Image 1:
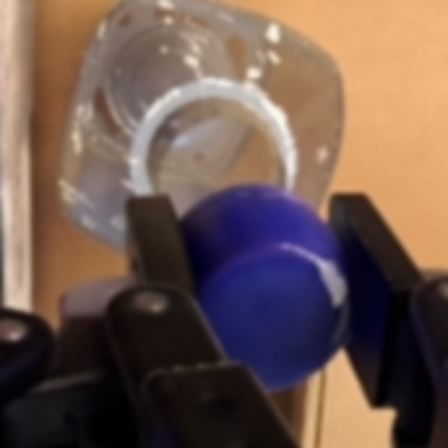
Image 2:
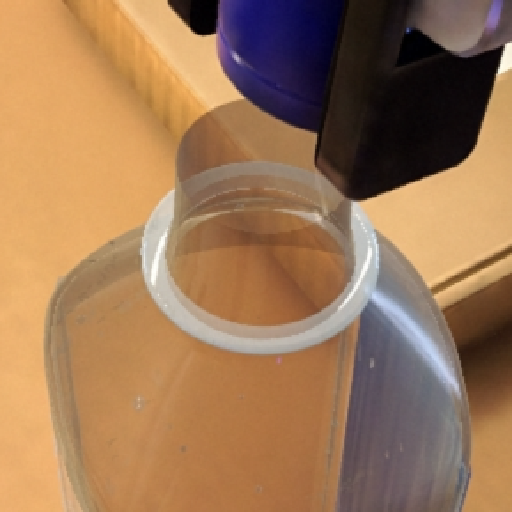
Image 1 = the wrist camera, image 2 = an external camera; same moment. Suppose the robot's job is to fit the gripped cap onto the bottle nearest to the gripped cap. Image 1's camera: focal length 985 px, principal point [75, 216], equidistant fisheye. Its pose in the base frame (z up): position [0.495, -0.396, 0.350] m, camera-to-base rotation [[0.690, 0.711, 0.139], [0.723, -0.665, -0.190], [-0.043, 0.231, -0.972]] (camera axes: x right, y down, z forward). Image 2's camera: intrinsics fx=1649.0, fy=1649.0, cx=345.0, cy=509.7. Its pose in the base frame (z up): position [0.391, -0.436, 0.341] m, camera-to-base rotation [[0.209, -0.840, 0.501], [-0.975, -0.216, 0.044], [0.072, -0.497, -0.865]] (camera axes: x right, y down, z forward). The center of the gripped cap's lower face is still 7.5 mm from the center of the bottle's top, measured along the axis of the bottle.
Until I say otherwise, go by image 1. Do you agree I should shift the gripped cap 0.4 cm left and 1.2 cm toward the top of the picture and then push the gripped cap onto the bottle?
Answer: Not yet. Swing the gripped cap's tail end 4 degrees left and 13 degrees toward the top of the picture, pivoting on its leading end. Then make that move, and guide it straight on.
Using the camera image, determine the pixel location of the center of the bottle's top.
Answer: [223, 182]
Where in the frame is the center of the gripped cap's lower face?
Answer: [245, 257]
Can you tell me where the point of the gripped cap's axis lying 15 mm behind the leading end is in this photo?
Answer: [263, 302]
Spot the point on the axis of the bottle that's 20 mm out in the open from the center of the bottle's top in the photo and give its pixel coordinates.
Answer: [236, 207]
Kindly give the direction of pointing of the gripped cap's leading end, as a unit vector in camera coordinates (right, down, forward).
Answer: [-0.04, -0.45, 0.89]
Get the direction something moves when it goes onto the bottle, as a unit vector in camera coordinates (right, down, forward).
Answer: [0.04, -0.23, 0.97]
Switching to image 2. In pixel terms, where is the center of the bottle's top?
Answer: [265, 163]
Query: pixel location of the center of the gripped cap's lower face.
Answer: [328, 70]
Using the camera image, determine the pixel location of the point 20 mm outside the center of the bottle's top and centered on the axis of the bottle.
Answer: [270, 49]
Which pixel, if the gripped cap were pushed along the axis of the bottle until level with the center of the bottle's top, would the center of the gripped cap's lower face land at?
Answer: [324, 111]
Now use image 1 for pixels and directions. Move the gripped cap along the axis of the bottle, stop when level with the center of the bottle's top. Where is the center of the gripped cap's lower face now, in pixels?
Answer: [240, 246]
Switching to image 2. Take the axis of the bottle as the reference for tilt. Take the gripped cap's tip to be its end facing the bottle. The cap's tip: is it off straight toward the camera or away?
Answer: Toward, by 12°.
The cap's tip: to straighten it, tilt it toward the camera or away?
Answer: Away, by 12°.
